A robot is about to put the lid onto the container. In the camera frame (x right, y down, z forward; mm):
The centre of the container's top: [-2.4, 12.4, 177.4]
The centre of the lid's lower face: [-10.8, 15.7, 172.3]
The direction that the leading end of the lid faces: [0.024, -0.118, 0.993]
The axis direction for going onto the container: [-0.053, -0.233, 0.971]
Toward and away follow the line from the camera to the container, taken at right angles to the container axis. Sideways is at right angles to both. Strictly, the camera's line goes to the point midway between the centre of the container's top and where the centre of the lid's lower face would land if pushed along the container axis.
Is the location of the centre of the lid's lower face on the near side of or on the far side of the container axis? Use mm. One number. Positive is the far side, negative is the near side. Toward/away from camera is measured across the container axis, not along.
2
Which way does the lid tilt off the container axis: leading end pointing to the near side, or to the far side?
far side
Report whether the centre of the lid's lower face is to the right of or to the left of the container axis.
left
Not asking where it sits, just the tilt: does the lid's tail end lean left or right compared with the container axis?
left
